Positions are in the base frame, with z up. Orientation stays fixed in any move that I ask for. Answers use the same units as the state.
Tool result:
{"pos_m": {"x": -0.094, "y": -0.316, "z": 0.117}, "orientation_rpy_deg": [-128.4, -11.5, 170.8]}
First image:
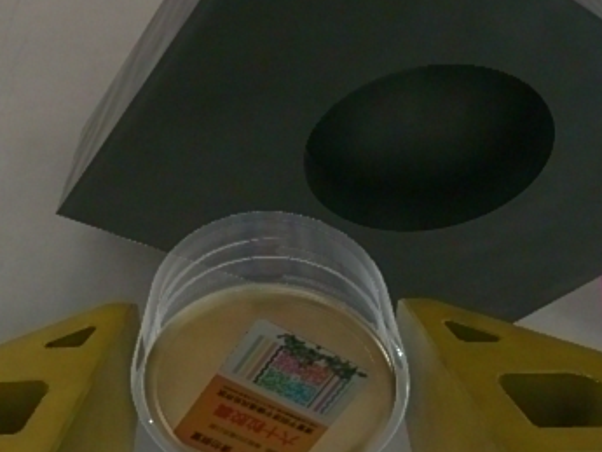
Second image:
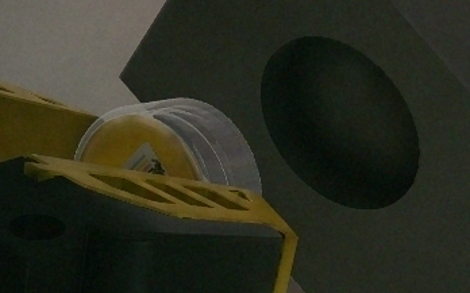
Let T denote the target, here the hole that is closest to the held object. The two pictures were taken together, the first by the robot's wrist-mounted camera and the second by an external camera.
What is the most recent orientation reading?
[-128.4, -11.5, 170.8]
